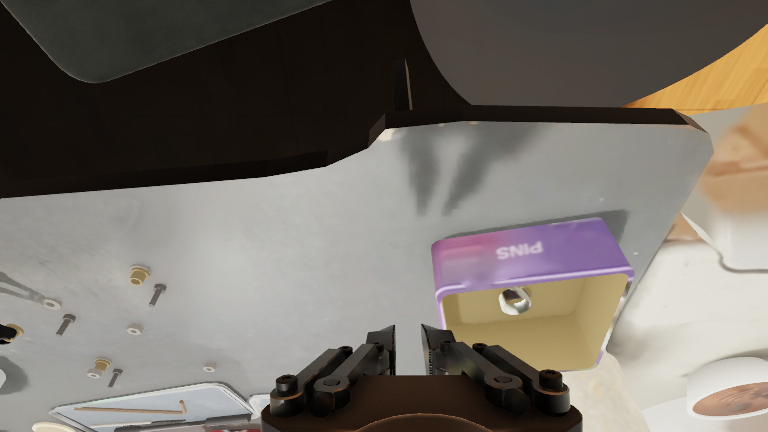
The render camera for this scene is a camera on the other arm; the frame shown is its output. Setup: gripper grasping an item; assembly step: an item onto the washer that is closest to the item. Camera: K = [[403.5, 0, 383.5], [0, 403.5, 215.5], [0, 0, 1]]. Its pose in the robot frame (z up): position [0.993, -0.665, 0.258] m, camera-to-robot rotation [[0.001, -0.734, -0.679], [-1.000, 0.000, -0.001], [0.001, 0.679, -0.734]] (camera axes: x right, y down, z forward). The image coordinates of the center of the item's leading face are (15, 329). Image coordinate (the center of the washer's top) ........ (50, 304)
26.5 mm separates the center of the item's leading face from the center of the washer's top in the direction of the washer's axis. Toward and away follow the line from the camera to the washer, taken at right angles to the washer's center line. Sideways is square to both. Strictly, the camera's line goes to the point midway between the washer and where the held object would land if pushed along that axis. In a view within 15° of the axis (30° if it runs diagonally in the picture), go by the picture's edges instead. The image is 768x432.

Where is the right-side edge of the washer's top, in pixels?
(60, 308)

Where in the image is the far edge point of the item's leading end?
(12, 332)

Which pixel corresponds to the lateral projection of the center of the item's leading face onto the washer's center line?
(30, 331)

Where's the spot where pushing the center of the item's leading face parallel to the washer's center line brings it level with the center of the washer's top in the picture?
(35, 302)

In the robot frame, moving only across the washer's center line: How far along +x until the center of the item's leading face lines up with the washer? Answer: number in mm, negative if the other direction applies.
-4

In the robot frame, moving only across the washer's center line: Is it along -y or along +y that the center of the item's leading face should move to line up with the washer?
-y

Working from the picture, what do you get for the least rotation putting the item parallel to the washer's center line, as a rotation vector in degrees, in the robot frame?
[5, -6, 0]

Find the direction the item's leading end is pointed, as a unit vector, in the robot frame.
[-0.10, -0.09, -0.99]

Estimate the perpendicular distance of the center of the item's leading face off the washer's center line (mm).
11 mm
